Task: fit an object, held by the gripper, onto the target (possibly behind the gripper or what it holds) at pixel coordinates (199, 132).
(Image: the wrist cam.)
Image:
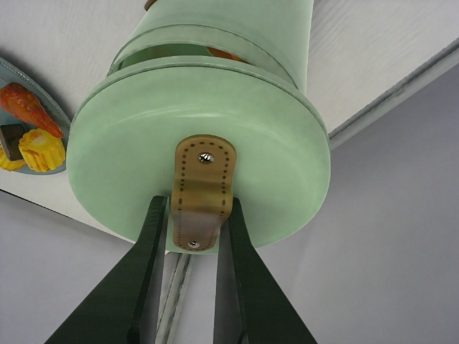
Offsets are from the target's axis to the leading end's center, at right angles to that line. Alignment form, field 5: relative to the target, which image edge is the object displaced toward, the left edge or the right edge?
Right edge
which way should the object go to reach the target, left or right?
left
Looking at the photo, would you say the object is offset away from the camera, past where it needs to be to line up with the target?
No
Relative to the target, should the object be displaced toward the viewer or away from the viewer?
Away from the viewer
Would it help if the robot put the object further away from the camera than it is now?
Yes
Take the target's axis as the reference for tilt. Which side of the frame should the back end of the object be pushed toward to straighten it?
Left
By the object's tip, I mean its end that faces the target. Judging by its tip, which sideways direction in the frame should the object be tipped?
Right
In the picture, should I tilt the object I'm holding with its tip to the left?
No
